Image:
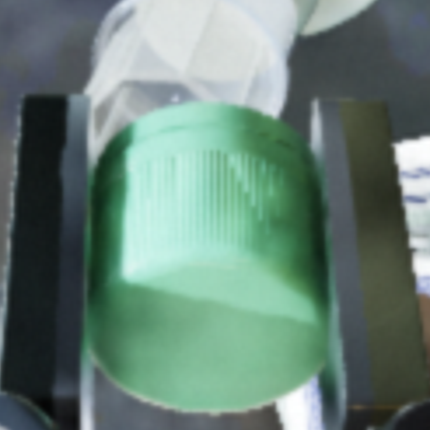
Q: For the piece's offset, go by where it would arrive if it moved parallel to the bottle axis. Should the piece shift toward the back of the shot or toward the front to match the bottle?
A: Toward the back
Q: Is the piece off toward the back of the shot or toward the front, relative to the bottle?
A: Toward the front
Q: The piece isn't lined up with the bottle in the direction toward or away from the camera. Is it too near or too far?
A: Too near
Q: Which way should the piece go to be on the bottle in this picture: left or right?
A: left
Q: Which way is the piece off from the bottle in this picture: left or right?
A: right
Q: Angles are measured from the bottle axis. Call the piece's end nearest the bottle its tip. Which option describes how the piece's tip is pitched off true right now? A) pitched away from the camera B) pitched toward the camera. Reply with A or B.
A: B
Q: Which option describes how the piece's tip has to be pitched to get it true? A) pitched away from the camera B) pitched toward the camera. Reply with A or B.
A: A
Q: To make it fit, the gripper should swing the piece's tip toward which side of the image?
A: Right
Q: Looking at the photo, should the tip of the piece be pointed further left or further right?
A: It should be pointed further right.
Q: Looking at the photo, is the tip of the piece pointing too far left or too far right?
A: It's pointing too far left.
